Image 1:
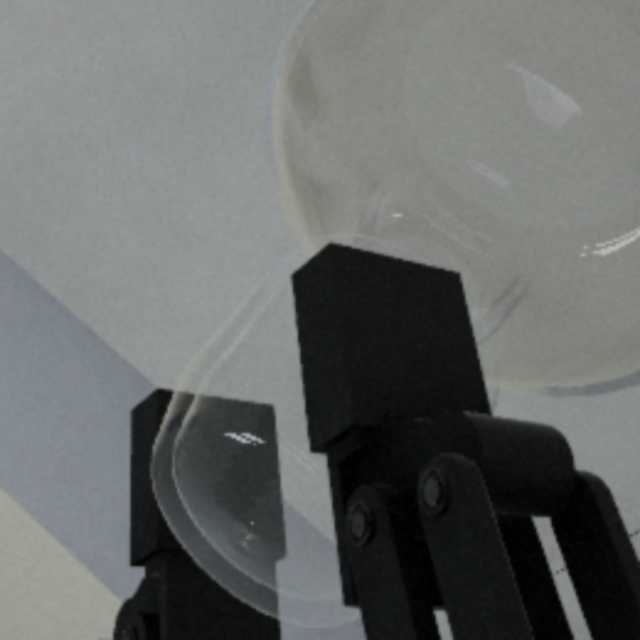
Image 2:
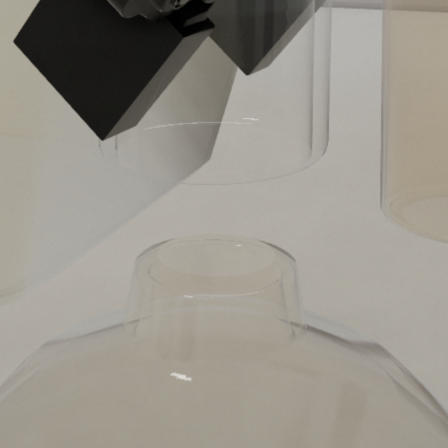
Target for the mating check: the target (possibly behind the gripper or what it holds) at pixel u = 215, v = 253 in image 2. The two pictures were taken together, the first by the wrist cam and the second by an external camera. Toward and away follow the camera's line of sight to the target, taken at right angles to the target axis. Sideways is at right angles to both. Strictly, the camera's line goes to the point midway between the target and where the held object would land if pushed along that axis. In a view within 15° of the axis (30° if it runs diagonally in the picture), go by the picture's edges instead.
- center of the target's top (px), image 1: [420, 288]
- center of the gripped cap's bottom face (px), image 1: [382, 335]
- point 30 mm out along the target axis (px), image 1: [336, 422]
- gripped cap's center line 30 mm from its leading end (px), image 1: [274, 494]
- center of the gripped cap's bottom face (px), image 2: [213, 154]
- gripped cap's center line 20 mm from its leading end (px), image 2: [211, 21]
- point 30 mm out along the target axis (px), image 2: [217, 58]
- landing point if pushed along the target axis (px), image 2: [213, 248]
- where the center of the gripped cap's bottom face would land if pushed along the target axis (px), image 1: [421, 275]
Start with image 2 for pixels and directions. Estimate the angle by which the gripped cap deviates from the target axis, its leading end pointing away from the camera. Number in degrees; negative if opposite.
+1
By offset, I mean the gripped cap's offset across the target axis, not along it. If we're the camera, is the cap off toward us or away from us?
away from us
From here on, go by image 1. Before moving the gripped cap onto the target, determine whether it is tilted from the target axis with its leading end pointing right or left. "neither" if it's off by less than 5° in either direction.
neither
